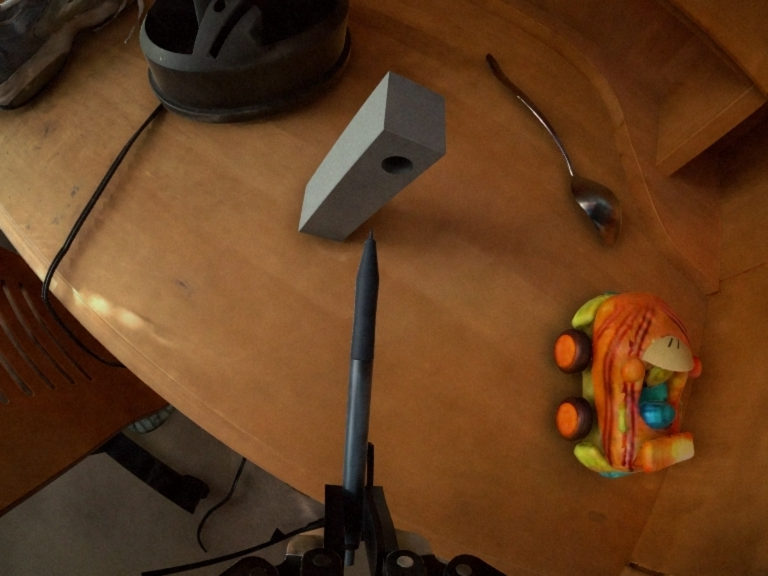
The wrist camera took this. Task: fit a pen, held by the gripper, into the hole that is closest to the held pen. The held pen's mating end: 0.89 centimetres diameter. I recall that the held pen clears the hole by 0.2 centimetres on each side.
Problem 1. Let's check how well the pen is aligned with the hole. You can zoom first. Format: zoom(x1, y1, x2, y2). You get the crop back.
zoom(240, 100, 470, 330)
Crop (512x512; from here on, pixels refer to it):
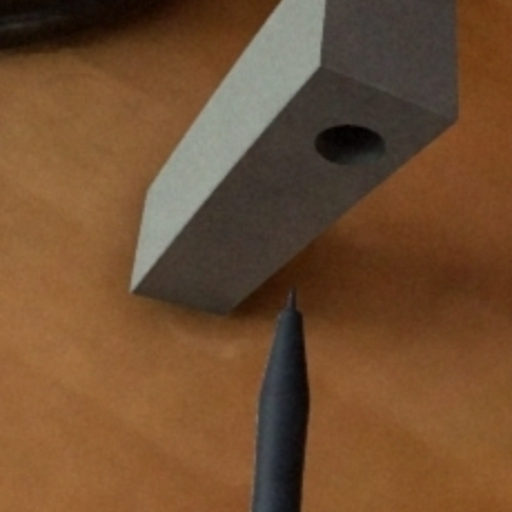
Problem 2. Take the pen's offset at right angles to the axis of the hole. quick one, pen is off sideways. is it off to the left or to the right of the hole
to the left
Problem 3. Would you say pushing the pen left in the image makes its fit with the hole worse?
Yes
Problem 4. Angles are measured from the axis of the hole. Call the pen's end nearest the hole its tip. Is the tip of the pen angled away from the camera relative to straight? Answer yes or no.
no
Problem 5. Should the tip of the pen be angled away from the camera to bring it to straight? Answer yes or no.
yes
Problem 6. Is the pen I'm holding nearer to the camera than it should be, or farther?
It's farther than it should be.
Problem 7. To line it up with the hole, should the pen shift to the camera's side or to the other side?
the camera's side
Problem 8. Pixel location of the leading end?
[293, 285]
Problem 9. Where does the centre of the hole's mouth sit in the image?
[350, 146]
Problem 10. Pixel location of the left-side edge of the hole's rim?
[314, 143]
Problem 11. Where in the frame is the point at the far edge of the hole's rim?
[347, 165]
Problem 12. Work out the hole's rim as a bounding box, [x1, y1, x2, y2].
[314, 124, 386, 165]
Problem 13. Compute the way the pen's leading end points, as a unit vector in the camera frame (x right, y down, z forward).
[0.07, -0.99, 0.09]
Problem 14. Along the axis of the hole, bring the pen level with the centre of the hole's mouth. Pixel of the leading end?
[304, 162]
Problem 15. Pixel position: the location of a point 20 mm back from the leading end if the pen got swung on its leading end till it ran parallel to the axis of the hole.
[283, 394]
